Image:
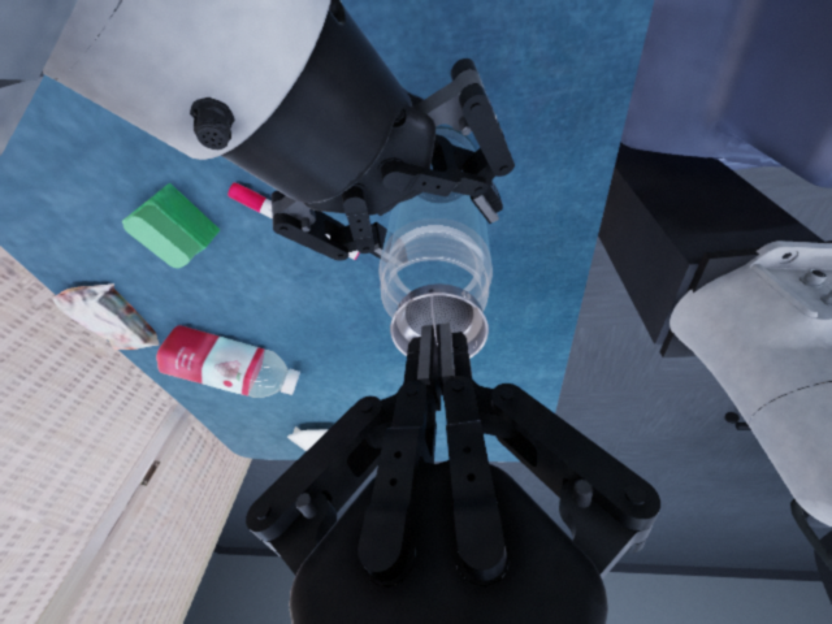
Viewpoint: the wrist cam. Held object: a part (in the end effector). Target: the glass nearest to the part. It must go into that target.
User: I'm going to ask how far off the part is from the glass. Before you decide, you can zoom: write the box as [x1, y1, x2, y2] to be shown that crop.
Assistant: [360, 200, 540, 380]
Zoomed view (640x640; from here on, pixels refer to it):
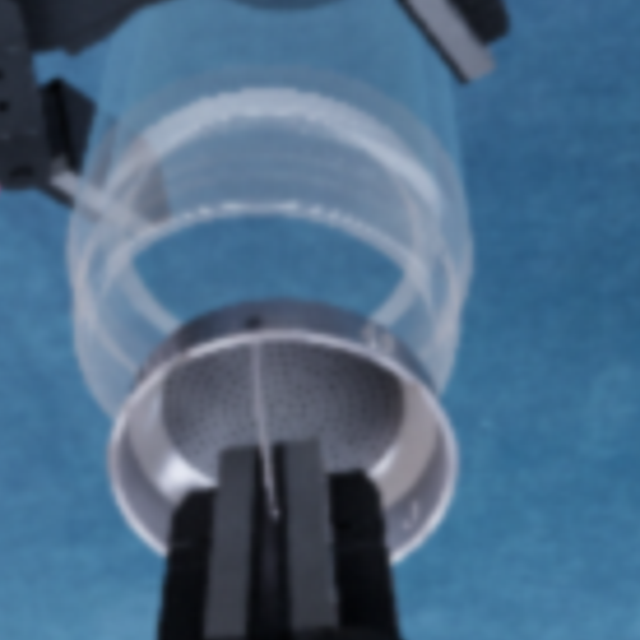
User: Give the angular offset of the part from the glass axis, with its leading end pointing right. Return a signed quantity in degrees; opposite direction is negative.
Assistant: -1
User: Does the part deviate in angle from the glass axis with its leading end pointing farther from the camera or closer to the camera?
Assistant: Farther
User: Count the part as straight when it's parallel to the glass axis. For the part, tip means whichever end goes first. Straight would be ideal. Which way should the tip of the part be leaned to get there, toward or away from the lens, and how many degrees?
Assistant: Toward the lens, 6°
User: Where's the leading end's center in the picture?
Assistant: [281, 410]
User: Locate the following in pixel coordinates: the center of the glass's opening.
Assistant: [263, 354]
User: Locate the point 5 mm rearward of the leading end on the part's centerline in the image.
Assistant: [281, 430]
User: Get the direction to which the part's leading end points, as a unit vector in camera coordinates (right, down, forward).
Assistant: [0.06, -0.63, 0.78]
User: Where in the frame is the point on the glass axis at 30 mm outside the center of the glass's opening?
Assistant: [255, 495]
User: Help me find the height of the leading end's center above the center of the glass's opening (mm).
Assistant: 12.4 mm
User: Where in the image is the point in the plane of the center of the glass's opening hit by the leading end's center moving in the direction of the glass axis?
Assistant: [283, 355]
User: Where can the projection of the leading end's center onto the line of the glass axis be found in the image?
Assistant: [260, 409]
